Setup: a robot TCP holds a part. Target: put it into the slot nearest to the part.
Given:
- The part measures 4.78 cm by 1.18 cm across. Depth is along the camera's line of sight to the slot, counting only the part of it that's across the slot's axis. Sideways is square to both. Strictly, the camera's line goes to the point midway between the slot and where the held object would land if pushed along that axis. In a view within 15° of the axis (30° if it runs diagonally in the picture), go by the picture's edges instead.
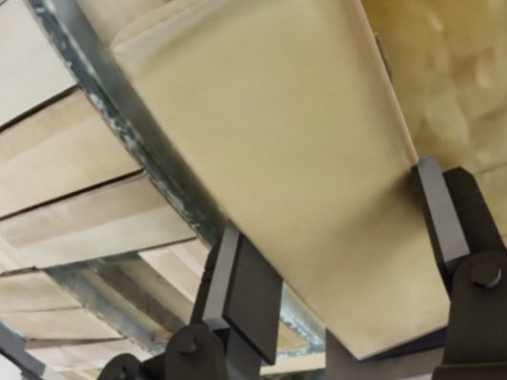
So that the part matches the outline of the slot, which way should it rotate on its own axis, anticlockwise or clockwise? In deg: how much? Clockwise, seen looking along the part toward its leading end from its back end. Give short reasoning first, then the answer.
Across its leading end, its midline runs from [354, 348] to [465, 303]
Matched to the slot, that would run from [352, 338] to [468, 313]
So it's rolled about 12° anticlockwise
So: 12° clockwise

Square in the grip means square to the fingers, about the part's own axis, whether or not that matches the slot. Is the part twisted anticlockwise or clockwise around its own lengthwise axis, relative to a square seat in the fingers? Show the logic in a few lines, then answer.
Across its leading end, its midline runs from [354, 348] to [465, 303]
Square in the fingers, that would run from [352, 341] to [468, 310]
So it's rolled about 8° anticlockwise
So: Anticlockwise

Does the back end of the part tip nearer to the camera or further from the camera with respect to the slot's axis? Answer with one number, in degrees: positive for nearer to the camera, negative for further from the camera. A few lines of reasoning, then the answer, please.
If it were straight, the part would be seen about 28° from end-on
It's seen about 27° from end-on
Its back end leans 28 - 27 = 1° nearer to the camera, so its leading end points further from the camera
So: 1

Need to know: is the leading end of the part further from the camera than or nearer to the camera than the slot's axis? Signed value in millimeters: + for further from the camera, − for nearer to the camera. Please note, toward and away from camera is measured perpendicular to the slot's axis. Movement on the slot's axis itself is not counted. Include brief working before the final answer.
Leading end at [409, 327], slot at [414, 335]
Gap along the axis ≈ 3.1 mm
Pushed straight in, it lands at [411, 330]
Its miss has a component of 5.4 px further from the camera
Scale that way ≈ 2.14 px/mm
Offset = 5.4 / 2.14 = 2.5 mm
So: 2.5
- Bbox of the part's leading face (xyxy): [351, 292, 471, 361]
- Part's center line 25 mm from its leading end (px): [393, 300]
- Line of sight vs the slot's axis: 27°
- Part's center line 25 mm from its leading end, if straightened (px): [392, 300]
